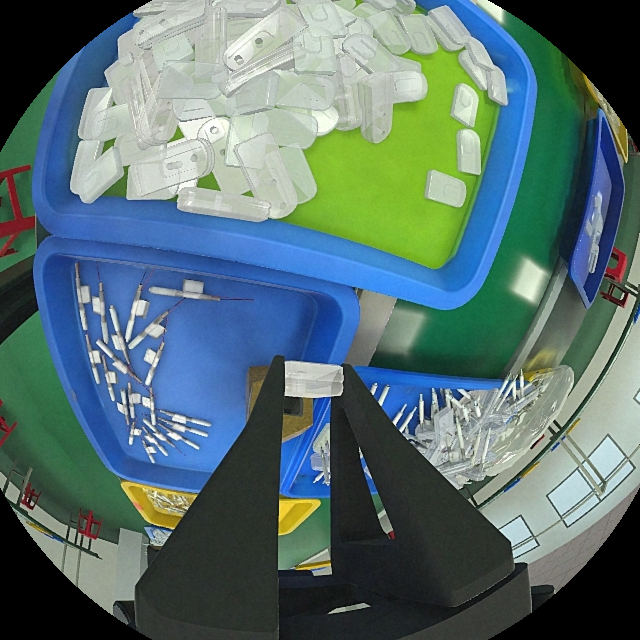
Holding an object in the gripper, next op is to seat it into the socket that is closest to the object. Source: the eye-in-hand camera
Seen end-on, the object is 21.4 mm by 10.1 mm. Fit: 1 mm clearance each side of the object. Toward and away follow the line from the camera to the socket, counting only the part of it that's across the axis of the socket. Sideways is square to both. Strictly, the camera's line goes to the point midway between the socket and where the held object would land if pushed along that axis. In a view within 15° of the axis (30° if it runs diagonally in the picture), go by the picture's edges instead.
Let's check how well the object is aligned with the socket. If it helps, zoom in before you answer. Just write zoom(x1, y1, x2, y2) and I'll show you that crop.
zoom(170, 270, 360, 460)
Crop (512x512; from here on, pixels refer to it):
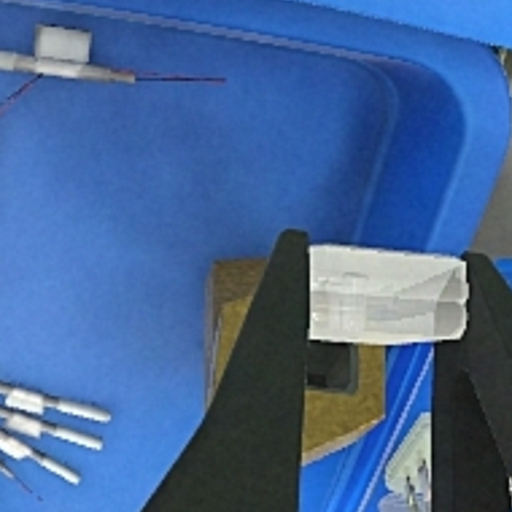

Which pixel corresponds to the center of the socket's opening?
(302, 360)

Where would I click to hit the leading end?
(334, 314)

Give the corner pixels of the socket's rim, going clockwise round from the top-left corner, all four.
(256, 330), (351, 343), (350, 390), (251, 378)

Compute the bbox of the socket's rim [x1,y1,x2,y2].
[251, 330, 351, 390]

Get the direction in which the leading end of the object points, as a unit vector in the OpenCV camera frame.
[-0.24, 0.32, 0.92]

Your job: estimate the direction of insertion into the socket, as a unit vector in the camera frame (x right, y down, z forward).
[-0.31, 0.60, 0.74]

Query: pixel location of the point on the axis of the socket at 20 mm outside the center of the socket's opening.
(320, 331)

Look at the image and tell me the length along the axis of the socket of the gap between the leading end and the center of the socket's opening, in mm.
36.0

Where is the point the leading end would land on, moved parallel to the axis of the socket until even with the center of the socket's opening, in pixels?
(299, 371)

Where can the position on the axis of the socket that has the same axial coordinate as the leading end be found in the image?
(338, 301)

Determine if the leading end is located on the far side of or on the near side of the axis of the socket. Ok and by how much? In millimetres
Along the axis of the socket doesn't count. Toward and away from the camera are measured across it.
2.8 mm to the near side

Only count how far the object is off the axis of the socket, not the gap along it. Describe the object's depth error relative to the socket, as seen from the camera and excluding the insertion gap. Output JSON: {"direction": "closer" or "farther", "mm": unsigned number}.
{"direction": "closer", "mm": 2.8}

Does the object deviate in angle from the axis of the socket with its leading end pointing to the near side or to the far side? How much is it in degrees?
19° to the far side

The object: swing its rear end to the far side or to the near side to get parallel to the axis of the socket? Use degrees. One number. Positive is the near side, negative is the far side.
-19

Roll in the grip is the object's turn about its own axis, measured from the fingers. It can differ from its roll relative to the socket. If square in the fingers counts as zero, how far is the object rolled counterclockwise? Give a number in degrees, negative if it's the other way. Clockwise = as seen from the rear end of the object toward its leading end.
1

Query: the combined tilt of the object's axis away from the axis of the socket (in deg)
20
